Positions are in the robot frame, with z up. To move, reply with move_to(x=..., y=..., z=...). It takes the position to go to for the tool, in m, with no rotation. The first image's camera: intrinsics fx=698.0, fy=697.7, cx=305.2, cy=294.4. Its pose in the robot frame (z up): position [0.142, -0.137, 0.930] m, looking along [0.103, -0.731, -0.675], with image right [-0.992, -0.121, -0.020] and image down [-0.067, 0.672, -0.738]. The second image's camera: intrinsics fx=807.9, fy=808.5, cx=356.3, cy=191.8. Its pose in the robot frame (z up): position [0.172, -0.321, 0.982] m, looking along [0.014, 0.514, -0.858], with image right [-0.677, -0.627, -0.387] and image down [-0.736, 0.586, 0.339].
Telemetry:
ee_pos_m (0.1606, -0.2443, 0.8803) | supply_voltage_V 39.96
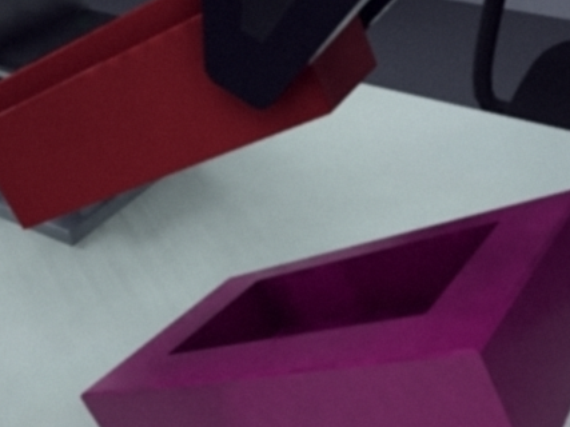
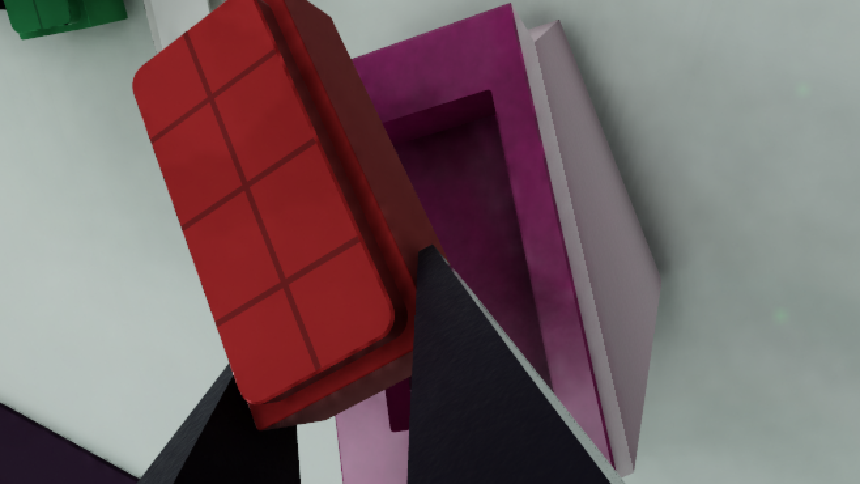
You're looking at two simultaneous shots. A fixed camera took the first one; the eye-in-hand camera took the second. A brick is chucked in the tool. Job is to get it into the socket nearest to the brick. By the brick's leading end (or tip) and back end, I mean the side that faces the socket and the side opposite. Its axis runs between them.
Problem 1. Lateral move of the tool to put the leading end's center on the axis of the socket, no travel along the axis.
move_to(x=0.1543, y=-0.2503, z=0.8815)
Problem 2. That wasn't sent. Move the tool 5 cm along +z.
move_to(x=0.1606, y=-0.2443, z=0.9303)
